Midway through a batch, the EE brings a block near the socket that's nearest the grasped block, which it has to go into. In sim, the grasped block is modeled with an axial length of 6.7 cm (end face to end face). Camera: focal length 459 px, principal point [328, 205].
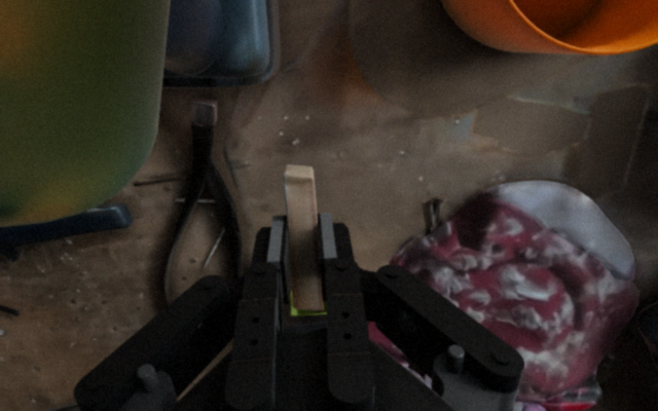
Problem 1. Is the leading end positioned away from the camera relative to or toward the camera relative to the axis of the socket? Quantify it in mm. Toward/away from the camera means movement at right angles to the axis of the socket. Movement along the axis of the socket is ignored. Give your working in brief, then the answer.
Leading end at [309, 302], socket at [310, 301]
Gap along the axis ≈ 5.4 mm
Pushed straight in, it lands at [311, 312]
Its miss has a component of 10.8 px toward the camera
Scale that way ≈ 1.02 px/mm
Offset = 10.8 / 1.02 = 10.6 mm
Answer: toward, 10.6 mm

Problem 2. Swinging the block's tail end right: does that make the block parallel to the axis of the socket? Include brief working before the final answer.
Leading end at [309, 302]
50 mm back along its center line: [303, 205]
If it were straight, that would be at [292, 206]
The difference has a component of 11.1 px right
At about 2.21 px/mm, that's 11.1 / 2.21 = 5.0 mm
Its tail end leans asin(5.0 / 50) = 6° that way, so its leading end points left
Answer: no

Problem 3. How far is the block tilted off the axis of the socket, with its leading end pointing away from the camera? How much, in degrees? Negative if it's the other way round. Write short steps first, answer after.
If it were straight, the block would be seen about 60° from end-on
It's seen about 60° from end-on
Its tail end leans 60 - 60 = 0°
Answer: 0

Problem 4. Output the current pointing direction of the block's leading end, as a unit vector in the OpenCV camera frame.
[0.04, 0.95, 0.32]

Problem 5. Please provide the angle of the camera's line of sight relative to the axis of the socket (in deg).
61°

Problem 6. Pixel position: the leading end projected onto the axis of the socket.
[309, 291]
